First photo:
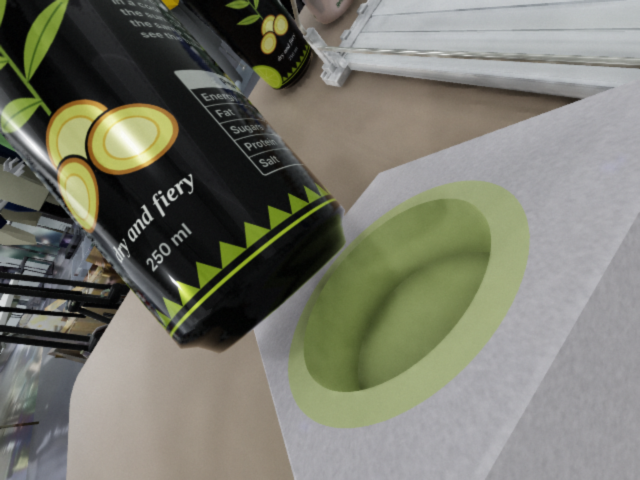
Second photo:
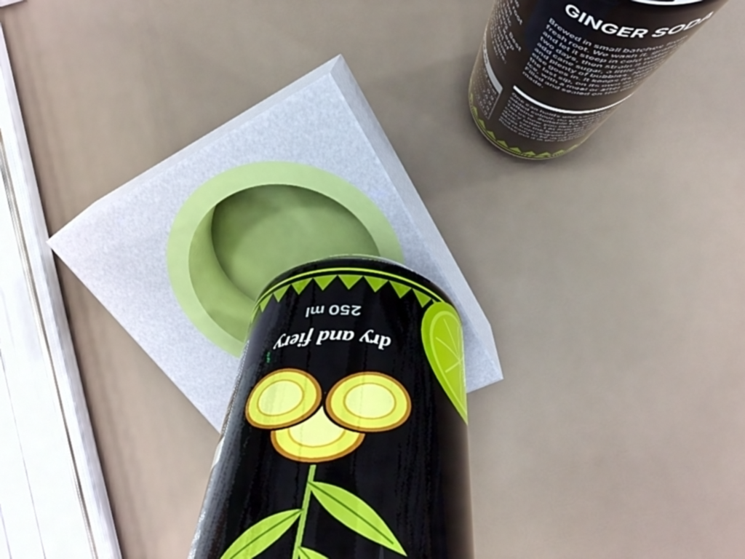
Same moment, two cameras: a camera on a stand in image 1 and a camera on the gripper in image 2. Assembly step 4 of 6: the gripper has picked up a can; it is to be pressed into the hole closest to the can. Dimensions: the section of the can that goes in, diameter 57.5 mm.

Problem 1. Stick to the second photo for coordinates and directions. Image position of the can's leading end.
(359, 310)
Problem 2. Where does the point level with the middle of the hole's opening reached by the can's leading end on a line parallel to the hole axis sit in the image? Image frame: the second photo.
(361, 286)
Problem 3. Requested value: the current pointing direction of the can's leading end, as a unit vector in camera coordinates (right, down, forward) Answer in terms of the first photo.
[0.66, 0.75, -0.03]
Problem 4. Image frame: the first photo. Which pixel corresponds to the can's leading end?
(287, 295)
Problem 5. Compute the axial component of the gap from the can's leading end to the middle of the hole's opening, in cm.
1.33 cm
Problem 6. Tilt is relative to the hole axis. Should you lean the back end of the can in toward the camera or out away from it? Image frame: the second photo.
toward
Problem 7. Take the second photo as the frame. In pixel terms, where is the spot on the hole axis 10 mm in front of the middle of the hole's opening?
(280, 293)
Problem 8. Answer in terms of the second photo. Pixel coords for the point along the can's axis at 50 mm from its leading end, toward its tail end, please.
(341, 481)
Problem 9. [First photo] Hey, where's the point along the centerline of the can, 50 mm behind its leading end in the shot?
(176, 166)
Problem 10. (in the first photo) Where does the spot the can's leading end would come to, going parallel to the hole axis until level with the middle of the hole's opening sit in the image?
(319, 321)
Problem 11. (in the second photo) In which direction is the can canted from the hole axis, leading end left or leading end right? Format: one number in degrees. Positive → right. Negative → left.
-3
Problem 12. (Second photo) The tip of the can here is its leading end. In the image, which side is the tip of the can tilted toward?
Left
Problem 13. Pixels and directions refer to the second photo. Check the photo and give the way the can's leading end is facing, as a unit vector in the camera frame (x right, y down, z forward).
[0.06, -0.74, 0.67]
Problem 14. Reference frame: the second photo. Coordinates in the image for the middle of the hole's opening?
(286, 277)
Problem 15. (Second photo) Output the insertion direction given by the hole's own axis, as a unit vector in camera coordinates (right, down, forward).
[0.04, -0.49, 0.87]
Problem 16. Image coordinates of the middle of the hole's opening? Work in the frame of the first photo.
(378, 280)
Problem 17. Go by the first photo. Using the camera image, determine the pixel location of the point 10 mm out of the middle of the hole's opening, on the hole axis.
(353, 257)
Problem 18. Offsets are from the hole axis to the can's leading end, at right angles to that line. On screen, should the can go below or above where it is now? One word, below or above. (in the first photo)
above
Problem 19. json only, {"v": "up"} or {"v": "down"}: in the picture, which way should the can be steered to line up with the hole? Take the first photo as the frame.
{"v": "up"}
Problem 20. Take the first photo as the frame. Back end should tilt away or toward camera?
toward
